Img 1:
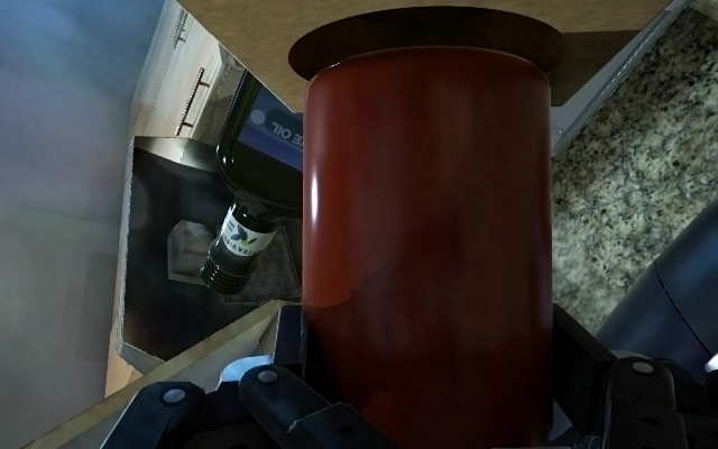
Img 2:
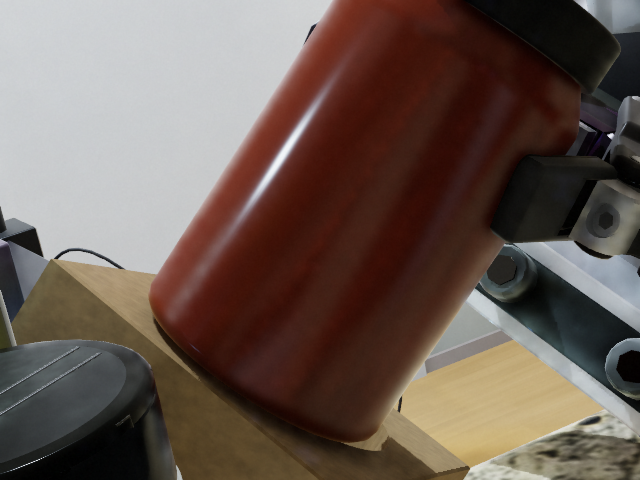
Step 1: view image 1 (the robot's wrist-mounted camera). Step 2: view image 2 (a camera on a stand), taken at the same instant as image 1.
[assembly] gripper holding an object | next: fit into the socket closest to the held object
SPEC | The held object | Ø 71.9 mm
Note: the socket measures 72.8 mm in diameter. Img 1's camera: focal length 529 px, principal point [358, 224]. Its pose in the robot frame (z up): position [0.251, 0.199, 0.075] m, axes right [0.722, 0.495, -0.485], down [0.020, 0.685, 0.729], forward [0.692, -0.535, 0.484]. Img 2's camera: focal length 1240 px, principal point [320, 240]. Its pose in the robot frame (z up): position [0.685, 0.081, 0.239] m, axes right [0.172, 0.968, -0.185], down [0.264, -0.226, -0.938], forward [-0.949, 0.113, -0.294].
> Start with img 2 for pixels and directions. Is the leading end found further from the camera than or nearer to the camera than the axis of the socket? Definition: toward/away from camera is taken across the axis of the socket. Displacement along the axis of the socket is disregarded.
Nearer
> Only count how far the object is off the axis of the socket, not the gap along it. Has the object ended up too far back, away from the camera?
No
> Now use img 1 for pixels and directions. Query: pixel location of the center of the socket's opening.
[423, 64]
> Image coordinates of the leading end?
[423, 84]
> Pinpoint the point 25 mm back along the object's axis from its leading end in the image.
[423, 167]
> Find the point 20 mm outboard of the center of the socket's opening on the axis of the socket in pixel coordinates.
[423, 138]
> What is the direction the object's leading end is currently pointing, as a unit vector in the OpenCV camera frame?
[0.00, -1.00, 0.03]
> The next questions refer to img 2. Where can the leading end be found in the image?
[256, 368]
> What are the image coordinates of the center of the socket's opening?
[280, 371]
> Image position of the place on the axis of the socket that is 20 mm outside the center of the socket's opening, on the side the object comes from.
[318, 312]
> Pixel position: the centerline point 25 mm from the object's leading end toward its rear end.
[307, 291]
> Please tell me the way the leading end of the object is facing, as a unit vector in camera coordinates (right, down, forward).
[-0.55, 0.83, 0.13]
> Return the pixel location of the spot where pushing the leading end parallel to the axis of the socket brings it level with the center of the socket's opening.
[255, 370]
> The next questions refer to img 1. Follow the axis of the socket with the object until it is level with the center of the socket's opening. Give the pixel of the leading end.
[423, 82]
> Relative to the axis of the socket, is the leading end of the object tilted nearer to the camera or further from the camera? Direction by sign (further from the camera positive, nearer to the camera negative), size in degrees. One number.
1
